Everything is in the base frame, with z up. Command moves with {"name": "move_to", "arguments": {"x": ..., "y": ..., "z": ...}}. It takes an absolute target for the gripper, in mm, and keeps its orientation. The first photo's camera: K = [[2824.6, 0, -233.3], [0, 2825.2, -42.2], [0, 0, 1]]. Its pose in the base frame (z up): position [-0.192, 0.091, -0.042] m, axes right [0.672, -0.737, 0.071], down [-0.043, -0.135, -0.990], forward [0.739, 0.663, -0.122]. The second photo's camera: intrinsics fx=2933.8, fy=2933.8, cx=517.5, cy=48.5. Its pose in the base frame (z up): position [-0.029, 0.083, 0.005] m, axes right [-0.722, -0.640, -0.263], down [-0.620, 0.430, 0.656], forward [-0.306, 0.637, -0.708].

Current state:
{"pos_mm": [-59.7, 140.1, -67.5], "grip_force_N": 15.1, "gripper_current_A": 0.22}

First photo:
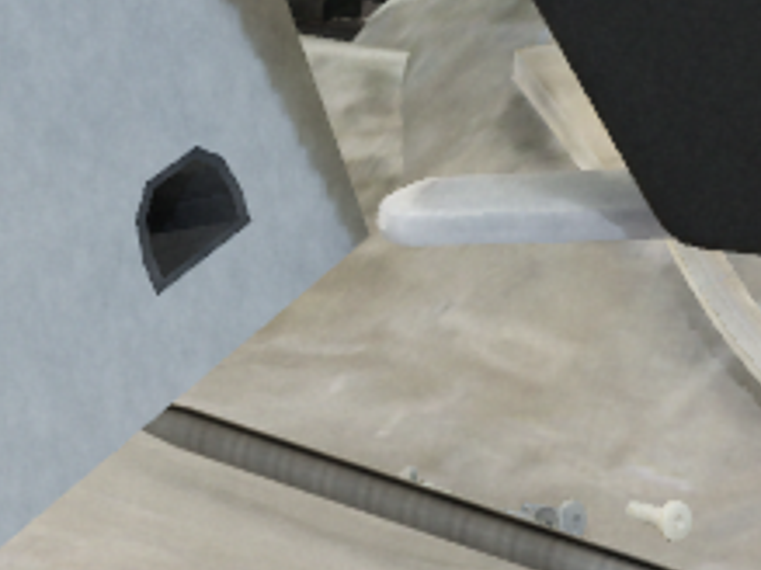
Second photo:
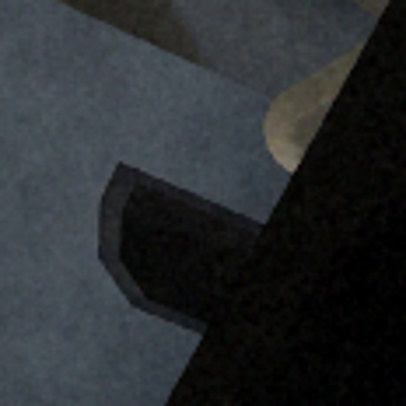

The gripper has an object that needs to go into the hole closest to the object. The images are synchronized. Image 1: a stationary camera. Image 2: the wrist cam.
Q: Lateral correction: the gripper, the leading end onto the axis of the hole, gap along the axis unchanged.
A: {"name": "move_to", "arguments": {"x": -61.8, "y": 140.6, "z": -66.0}}

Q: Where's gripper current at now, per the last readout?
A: 0.22 A

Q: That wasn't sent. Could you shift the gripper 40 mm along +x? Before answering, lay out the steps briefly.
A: Now at [-59.7, 140.1, -67.5]
Move by [40.0, 0.0, 0.0]
x: -59.7 + 40.0 = -19.7
y: 140.1 + 0.0 = 140.1
z: -67.5 + 0.0 = -67.5
Answer: {"name": "move_to", "arguments": {"x": -19.7, "y": 140.1, "z": -67.5}}
